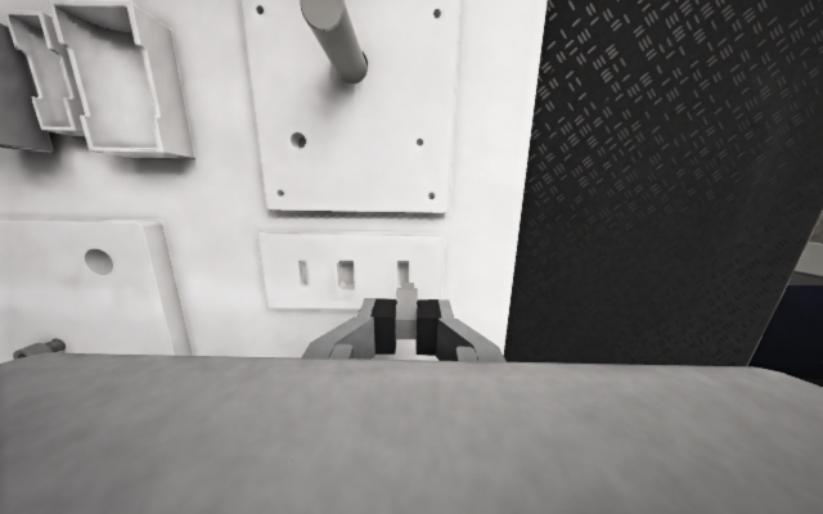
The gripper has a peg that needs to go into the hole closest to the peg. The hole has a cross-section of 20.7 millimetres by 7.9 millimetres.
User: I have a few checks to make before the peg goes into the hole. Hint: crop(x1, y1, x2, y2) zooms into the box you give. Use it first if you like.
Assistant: crop(320, 240, 450, 370)
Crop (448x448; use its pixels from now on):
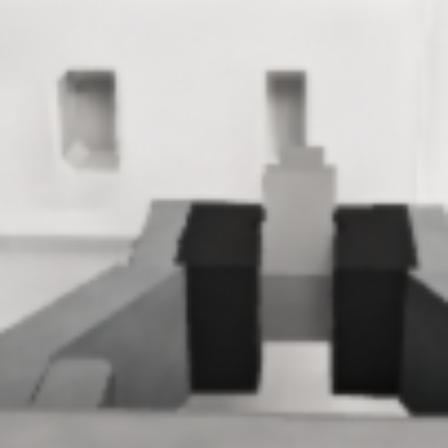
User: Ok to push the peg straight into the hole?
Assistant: Not yet. Tilt the peg's tail end 5° nearer to the camera, pivoting on its leading end. Move the peg 3.7 mm to the left. Then guide it straight in.
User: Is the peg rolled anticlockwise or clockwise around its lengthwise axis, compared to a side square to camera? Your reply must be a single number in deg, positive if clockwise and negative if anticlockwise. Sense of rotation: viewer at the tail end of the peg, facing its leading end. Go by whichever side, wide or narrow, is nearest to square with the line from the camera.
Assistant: -2
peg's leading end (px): (301, 202)
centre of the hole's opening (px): (285, 125)
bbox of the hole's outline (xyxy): [263, 72, 307, 177]
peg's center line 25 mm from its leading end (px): (296, 305)
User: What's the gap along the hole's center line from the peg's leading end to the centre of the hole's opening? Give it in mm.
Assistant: Hard to tell at this size: about 31 to 48 mm. A closer look would help.
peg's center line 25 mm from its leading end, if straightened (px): (297, 288)
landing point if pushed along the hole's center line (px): (304, 126)
